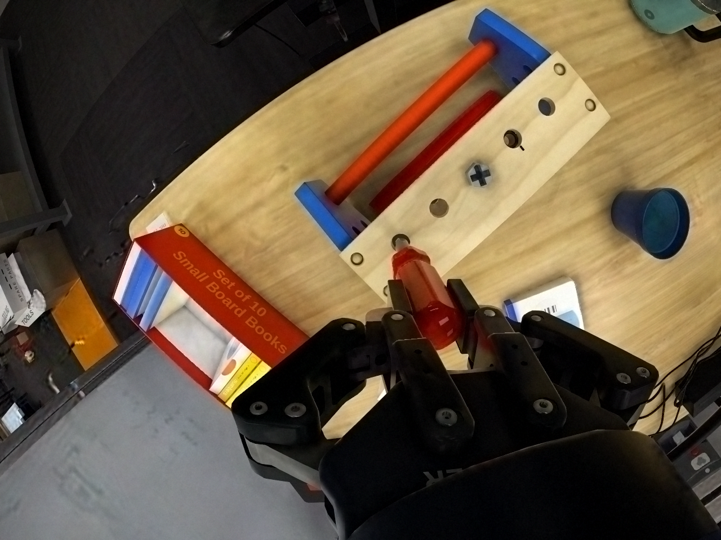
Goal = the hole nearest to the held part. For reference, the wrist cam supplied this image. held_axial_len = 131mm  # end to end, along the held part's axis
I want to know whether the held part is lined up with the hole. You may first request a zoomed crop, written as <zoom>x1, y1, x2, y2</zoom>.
<zoom>350, 180, 450, 280</zoom>
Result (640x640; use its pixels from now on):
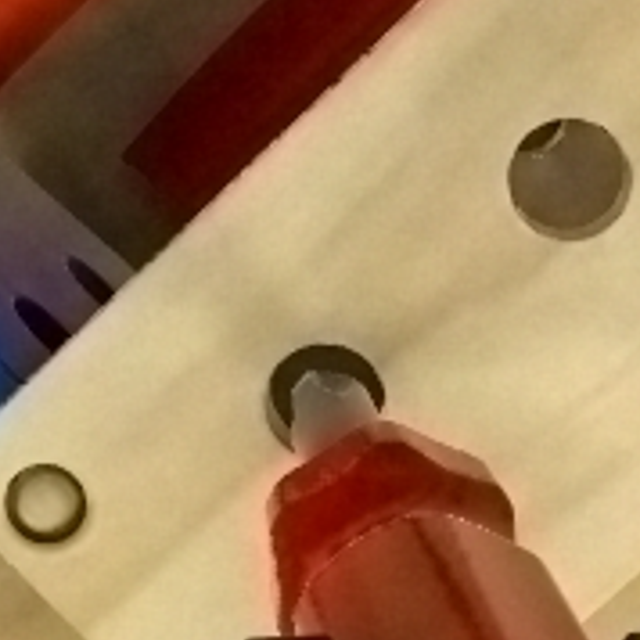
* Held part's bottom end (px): (317, 385)
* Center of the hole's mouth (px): (325, 403)
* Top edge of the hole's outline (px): (326, 344)
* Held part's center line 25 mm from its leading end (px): (345, 451)
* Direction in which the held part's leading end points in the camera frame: [-0.02, -0.37, 0.93]

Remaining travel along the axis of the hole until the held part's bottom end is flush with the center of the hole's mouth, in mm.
Unclear when looking along the axis: about 0 to 21 mm. A look from the side would settle it.
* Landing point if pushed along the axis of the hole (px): (317, 381)

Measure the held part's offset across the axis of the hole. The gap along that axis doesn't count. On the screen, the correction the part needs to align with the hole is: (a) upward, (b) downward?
(b) downward

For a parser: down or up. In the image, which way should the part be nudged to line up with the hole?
down

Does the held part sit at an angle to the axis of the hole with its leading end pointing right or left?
Left

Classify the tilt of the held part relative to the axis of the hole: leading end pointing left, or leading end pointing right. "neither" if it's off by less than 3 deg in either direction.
Left

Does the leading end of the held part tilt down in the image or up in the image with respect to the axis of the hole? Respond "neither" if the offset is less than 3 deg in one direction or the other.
Up
